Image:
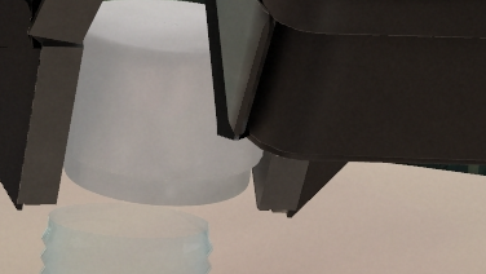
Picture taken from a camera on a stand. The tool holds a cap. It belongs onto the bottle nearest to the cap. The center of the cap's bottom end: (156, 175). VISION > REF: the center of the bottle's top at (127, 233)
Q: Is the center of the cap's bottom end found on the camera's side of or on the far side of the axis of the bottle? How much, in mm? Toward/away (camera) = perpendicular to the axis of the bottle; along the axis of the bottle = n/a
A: far side, 0.4 mm

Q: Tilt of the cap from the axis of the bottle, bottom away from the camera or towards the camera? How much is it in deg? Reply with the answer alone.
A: away, 8°

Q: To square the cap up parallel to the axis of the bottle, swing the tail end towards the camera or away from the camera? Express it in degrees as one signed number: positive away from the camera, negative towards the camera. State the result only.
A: 8

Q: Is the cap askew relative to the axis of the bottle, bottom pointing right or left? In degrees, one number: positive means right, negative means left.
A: -1
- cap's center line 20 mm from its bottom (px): (166, 52)
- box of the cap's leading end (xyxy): [63, 145, 248, 206]
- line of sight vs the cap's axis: 71°
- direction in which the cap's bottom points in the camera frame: [-0.09, 0.95, 0.31]
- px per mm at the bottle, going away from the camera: 1.4
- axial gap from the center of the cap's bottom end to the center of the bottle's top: 9.4 mm
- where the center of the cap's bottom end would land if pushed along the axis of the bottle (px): (152, 234)
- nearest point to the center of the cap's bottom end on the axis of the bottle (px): (131, 174)
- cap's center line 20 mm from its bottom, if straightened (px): (164, 48)
